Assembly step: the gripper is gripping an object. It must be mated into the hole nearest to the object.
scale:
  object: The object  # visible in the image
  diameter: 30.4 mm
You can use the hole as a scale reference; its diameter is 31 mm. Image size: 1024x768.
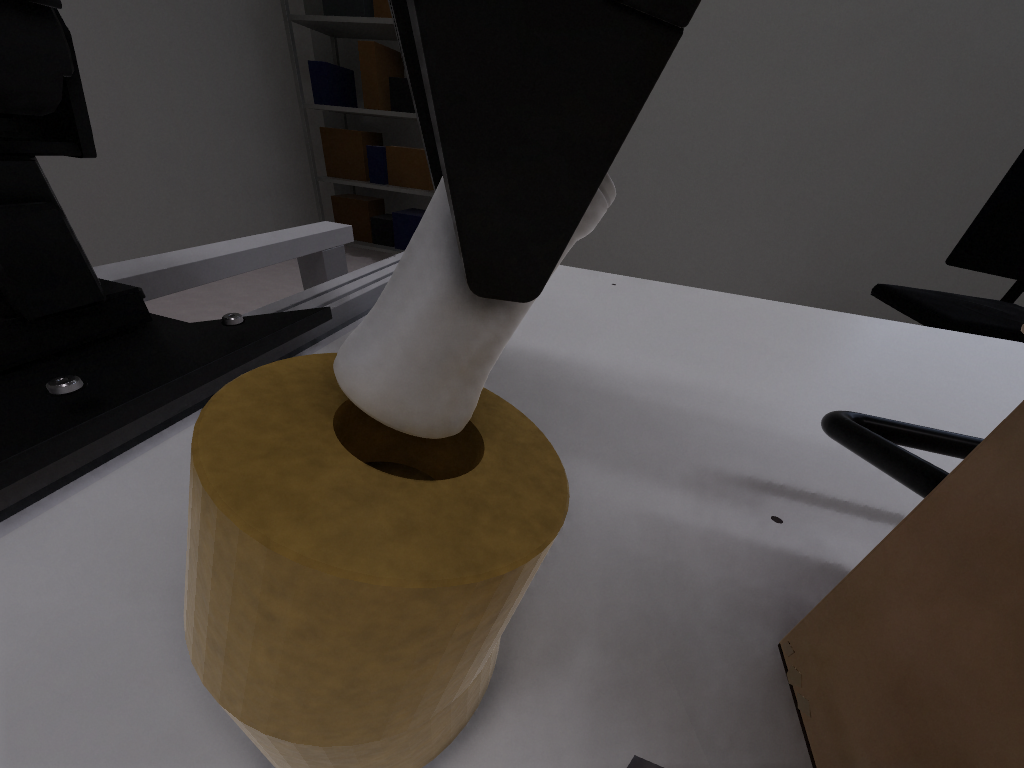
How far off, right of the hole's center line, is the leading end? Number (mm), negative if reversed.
-4.4

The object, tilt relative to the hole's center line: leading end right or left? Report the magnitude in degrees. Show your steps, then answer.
Leading end at (402, 394)
20 mm back along its center line: (447, 317)
If it were straight, that would be at (426, 308)
The difference has a component of 22.4 px right
At about 5.15 px/mm, that's 22.4 / 5.15 = 4.3 mm
Its back end leans asin(4.3 / 20) = 12° that way, so its leading end points left
Final answer: left, 12 deg

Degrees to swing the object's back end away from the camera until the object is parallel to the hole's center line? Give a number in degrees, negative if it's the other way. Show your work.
If it were straight, the object would be seen about 62° from end-on
It's seen about 63° from end-on
Its back end leans 63 - 62 = 1° away from the camera, so its leading end points towards the camera
Final answer: -1

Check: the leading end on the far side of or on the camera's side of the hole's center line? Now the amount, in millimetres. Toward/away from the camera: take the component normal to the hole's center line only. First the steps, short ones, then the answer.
Leading end at (402, 394), hole at (414, 429)
Gap along the axis ≈ 3.7 mm
Pushed straight in, it lands at (398, 409)
Its miss has a component of 15.3 px away from the camera
Scale that way ≈ 2.48 px/mm
Offset = 15.3 / 2.48 = 6.2 mm
Final answer: far side, 6.2 mm
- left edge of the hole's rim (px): (336, 409)
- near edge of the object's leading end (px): (389, 431)
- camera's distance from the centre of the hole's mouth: 8.1 cm
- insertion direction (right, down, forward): [-0.35, 0.86, 0.37]
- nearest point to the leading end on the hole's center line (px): (418, 414)
